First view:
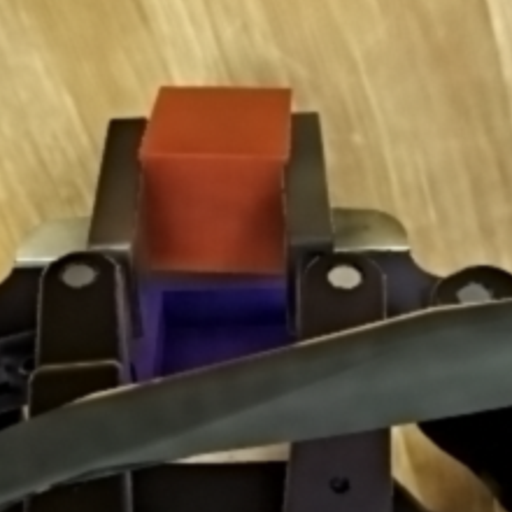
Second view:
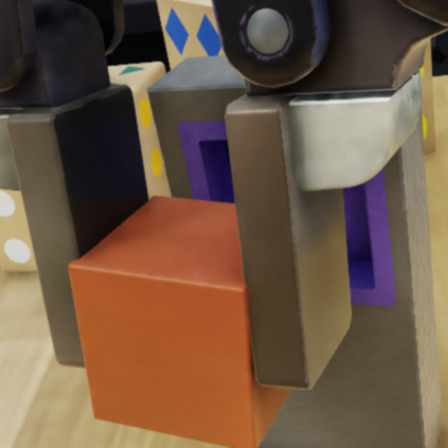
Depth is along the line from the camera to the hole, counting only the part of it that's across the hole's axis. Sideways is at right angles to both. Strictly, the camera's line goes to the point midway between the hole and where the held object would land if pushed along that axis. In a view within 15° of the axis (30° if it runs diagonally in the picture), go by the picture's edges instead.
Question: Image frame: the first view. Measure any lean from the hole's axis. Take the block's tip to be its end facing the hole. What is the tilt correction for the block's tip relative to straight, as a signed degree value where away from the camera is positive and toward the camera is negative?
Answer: -4°
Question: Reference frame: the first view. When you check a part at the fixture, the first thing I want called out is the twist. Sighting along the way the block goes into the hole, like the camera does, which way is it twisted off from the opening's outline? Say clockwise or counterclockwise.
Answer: clockwise
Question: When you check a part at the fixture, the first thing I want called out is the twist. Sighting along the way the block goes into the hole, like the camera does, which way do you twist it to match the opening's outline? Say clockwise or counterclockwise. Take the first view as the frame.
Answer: counterclockwise
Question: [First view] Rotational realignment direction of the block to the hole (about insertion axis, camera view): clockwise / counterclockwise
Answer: counterclockwise
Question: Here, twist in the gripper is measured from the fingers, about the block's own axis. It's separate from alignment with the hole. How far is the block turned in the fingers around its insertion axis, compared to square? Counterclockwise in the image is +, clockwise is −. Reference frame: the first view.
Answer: -5°
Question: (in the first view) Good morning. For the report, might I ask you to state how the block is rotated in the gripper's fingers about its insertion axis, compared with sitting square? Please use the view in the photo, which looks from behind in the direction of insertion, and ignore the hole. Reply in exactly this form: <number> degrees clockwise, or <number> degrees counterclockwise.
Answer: 5 degrees clockwise
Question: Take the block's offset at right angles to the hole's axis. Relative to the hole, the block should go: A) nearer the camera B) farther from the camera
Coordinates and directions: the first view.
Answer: B
